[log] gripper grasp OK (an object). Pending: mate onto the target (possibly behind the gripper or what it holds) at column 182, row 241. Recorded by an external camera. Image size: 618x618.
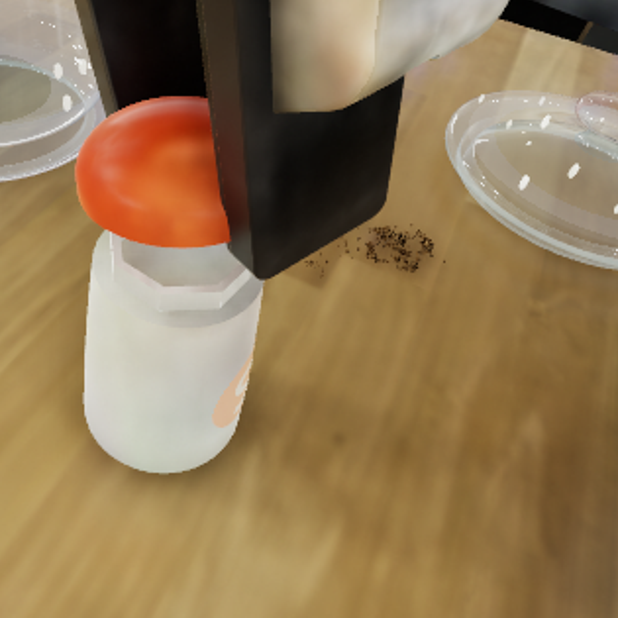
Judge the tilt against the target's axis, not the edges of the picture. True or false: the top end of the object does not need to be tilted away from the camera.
True
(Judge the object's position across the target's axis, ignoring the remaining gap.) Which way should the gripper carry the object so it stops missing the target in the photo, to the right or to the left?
It should carry it to the right.
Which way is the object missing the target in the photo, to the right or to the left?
It's missing it to the left.
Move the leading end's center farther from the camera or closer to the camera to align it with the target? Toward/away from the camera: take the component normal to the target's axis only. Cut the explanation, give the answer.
farther
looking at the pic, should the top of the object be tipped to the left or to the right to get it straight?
right
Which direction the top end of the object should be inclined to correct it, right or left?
It should be inclined to the right.
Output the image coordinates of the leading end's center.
x=182, y=185
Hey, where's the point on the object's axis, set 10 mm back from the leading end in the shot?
x=181, y=119
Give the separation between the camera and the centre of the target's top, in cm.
9.4 cm
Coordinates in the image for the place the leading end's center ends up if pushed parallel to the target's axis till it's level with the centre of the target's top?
x=175, y=247
